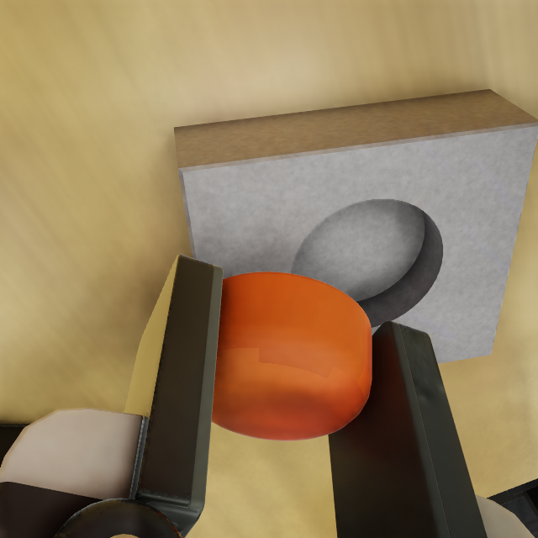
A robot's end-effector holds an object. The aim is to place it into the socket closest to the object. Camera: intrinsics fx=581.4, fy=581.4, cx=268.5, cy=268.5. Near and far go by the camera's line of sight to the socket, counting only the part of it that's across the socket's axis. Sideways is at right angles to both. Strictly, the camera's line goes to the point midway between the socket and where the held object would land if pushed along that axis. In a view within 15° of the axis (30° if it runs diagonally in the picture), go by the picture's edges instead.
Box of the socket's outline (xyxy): [290, 198, 443, 330]
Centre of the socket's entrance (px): [367, 269]
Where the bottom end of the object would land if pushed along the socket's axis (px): [260, 262]
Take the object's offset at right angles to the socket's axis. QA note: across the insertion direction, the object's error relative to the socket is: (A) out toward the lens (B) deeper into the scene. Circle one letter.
A
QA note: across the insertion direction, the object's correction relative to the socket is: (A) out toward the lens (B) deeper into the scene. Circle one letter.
B
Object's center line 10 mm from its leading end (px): [272, 381]
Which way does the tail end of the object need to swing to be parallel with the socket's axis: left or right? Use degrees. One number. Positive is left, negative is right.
-21
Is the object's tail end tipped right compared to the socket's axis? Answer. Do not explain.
No
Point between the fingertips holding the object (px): [279, 334]
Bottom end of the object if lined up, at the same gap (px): [401, 330]
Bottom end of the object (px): [279, 326]
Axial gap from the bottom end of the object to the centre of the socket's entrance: 18.9 mm
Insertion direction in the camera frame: [-0.17, -0.56, 0.81]
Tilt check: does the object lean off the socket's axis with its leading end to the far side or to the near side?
Near side
